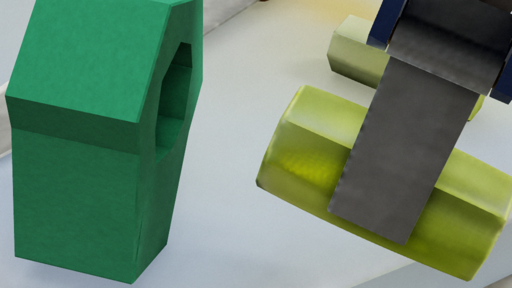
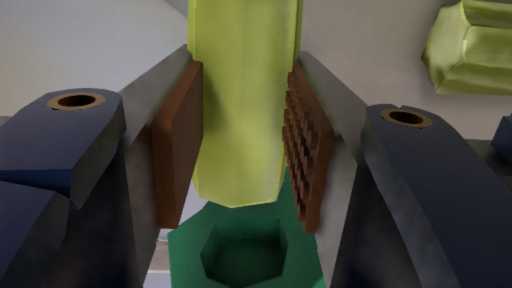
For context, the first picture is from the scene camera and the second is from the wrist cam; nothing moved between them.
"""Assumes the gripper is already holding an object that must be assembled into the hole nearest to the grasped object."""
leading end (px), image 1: (281, 129)
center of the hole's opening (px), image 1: (174, 99)
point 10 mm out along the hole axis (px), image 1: (208, 106)
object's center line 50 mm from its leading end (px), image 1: (447, 210)
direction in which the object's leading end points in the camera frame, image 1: [-0.89, -0.43, 0.13]
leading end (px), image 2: (238, 183)
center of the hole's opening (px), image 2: (244, 248)
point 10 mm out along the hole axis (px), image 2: (243, 231)
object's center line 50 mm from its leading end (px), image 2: (248, 22)
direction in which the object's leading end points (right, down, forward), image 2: [-0.07, 0.90, 0.42]
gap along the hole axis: 31.1 mm
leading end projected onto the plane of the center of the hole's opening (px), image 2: (244, 242)
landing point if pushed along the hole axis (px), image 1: (174, 107)
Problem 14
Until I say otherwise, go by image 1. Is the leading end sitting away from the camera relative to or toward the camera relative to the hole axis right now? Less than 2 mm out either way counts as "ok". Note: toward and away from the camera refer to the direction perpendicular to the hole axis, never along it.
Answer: ok
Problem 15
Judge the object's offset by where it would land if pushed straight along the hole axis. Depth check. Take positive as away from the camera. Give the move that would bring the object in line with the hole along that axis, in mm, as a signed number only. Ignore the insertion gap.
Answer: -1.5
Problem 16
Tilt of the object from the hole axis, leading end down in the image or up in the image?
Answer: up
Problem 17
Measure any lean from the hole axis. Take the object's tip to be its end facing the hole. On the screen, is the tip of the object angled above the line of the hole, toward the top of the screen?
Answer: Yes
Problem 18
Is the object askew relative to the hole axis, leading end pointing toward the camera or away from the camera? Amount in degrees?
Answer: toward, 0.3 deg
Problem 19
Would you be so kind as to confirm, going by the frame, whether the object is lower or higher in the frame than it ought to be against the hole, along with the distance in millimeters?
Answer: Lower, 2.3 mm
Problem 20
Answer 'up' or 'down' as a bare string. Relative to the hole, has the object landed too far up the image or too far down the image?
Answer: down
